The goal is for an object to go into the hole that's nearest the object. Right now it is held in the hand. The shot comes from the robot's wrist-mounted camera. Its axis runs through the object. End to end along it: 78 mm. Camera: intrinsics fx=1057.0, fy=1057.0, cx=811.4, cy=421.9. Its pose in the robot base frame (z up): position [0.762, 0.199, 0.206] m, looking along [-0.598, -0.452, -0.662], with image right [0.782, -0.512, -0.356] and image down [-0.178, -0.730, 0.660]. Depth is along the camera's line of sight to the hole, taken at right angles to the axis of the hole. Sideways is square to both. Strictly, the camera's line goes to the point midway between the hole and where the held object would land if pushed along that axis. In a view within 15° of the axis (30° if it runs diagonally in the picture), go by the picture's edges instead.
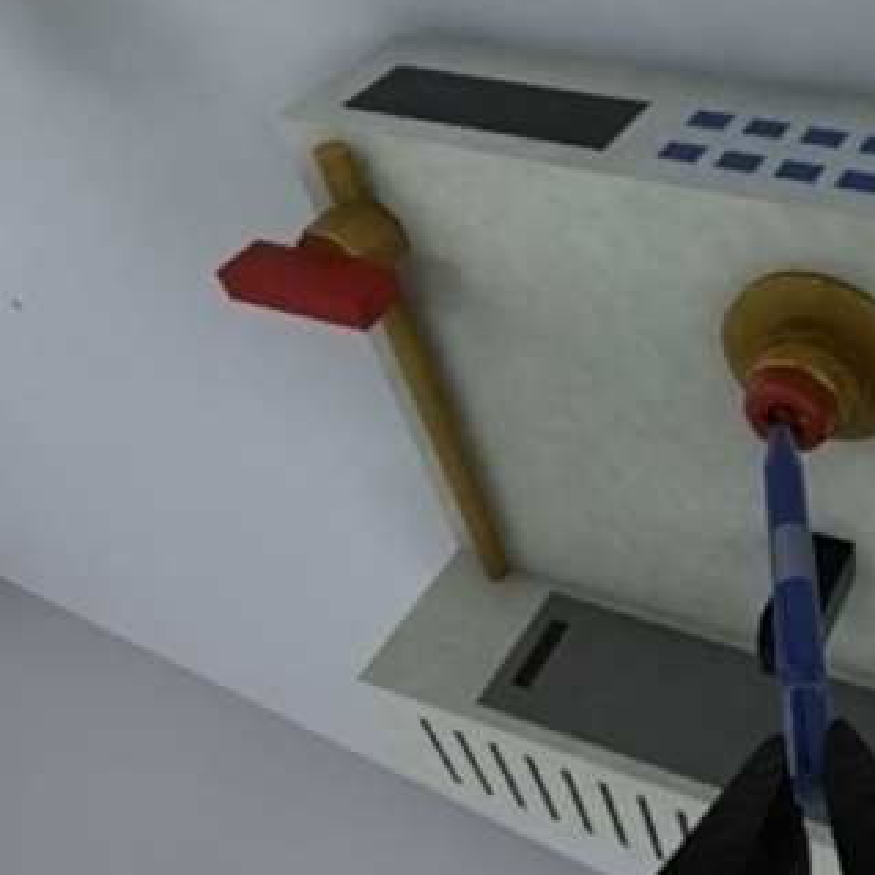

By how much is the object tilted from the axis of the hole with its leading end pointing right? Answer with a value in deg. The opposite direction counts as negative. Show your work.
Leading end at (779, 429)
50 mm back along its center line: (799, 637)
If it were straight, that would be at (666, 629)
The difference has a component of 118.2 px right
At about 6.07 px/mm, that's 118.2 / 6.07 = 19.5 mm
Its tail end leans asin(19.5 / 50) = 23° that way, so its leading end points left
Answer: -23
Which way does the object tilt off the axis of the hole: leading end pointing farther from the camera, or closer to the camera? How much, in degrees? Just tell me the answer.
12° farther
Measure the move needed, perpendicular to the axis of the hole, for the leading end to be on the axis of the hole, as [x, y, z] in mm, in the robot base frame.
[-0.4, -0.1, 0.0]
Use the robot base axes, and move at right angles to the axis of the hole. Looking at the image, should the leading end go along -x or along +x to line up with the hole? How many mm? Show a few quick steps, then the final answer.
Move right ≈ -0.1 mm, along [0.58, -0.82, 0.00]
Move farther from the camera ≈ 0.4 mm, along [-0.82, -0.58, 0.00]
x: -0.1 × 0.58 + 0.4 × -0.82 = -0.4 mm
Answer: 0.4 mm -x
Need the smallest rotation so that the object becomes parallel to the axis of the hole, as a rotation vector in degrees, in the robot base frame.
[-12, -23, 0]
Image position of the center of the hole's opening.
(782, 423)
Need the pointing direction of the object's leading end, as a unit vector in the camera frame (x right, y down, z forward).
[-0.09, -0.67, 0.73]
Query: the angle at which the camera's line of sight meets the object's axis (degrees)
43
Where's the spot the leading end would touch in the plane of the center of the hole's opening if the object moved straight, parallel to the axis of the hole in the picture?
(783, 422)
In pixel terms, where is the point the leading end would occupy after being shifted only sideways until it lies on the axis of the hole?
(778, 430)
